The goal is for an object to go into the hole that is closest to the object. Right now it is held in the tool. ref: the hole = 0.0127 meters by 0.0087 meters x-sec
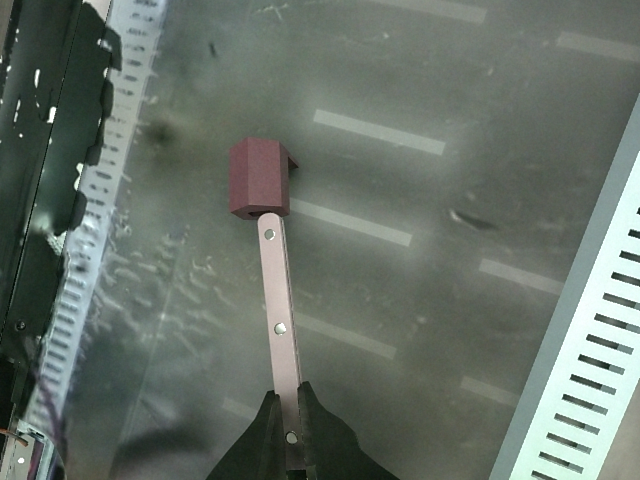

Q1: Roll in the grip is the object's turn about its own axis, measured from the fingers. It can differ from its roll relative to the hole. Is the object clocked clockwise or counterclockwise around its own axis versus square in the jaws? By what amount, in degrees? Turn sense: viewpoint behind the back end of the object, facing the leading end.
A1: Counterclockwise, 15°

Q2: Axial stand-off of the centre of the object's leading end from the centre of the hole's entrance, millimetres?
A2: 2.8 mm

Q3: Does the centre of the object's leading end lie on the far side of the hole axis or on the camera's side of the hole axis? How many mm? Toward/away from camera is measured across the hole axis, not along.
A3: Camera's side, 7.7 mm

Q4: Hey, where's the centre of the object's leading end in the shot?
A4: (270, 214)

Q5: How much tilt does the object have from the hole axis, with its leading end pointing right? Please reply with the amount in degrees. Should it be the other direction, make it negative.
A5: -4

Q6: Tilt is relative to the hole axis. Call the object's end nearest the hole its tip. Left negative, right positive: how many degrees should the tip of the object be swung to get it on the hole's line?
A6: 4°

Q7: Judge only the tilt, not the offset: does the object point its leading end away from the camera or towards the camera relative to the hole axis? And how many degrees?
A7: Away, 1°

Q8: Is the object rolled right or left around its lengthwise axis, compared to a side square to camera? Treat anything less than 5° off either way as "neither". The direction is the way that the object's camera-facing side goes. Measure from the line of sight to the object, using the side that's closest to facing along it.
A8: Left

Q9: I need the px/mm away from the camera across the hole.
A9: 0.5

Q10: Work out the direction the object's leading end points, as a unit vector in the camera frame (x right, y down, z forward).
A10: [-0.14, -0.97, 0.19]

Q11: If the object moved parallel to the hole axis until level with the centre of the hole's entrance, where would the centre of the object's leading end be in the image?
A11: (269, 209)

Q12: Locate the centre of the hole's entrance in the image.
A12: (261, 213)

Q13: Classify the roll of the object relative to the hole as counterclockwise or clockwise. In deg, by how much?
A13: Counterclockwise, 1°

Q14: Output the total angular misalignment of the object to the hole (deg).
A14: 4°
